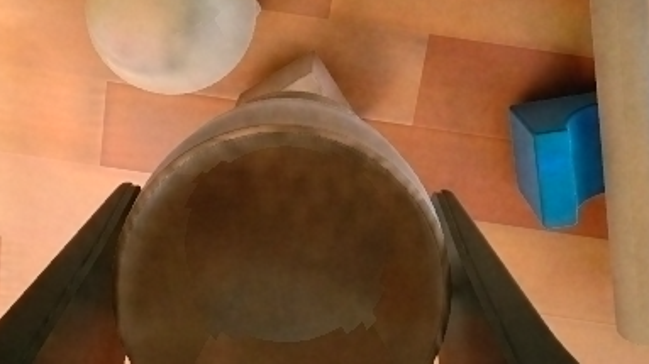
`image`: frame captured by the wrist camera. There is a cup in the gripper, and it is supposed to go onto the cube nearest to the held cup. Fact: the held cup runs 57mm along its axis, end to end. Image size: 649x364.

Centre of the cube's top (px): (296,140)
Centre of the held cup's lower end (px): (291,182)
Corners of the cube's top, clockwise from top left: (225,122), (312,71), (366,159), (280,206)
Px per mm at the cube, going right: 3.6
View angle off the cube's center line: 20°
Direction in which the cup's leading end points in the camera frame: [0.00, -0.09, 1.00]
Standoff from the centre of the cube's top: 42 mm
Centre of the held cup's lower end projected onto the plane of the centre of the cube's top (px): (299,122)
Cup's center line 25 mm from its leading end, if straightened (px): (284,236)
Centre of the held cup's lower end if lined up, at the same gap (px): (287,205)
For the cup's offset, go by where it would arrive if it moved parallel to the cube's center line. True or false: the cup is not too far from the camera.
True
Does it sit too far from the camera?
No.
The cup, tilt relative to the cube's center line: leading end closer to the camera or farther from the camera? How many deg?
8° farther
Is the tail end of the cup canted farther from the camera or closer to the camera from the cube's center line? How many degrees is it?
8° closer
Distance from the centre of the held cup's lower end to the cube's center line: 5 mm
